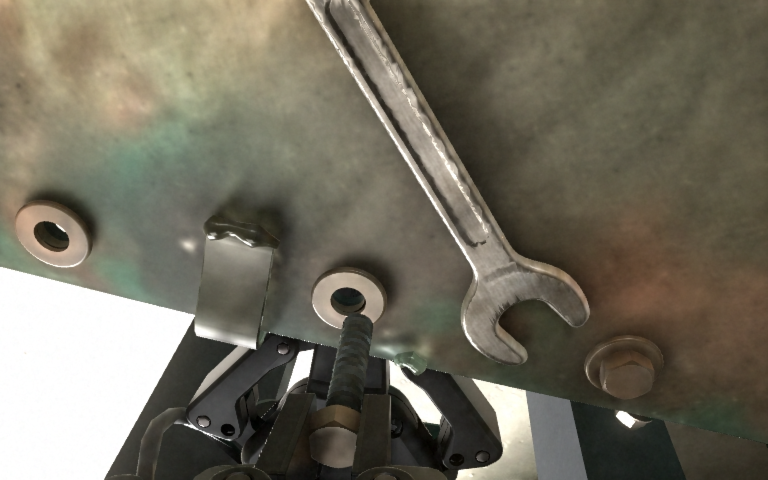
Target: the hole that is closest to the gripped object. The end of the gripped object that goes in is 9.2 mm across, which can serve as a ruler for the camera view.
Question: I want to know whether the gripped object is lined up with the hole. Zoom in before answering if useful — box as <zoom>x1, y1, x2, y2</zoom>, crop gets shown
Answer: <zoom>290, 270, 440, 420</zoom>
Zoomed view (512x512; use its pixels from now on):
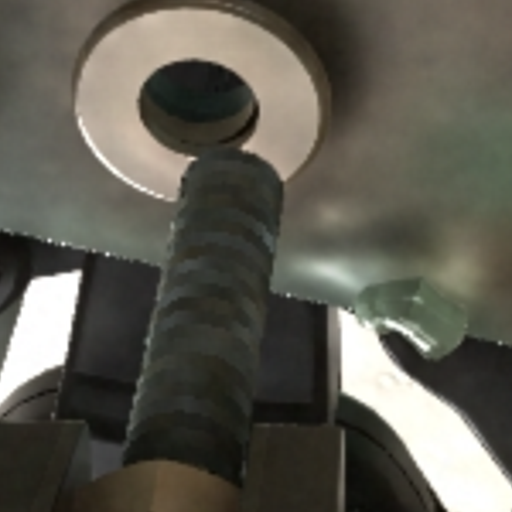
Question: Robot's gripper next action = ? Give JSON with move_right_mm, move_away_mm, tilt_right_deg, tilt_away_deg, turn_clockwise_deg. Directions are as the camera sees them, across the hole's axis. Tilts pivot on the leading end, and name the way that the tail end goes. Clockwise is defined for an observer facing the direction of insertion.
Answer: {"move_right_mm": -4.4, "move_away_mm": -0.3, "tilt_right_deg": -1, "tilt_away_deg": 0, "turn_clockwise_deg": 0}
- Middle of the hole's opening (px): (198, 108)
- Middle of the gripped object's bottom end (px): (233, 183)
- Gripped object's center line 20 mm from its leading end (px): (204, 341)
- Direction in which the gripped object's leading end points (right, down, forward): [0.08, -0.52, 0.85]
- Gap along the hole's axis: 9.0 mm
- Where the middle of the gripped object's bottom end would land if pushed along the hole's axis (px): (245, 121)
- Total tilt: 0.6 degrees
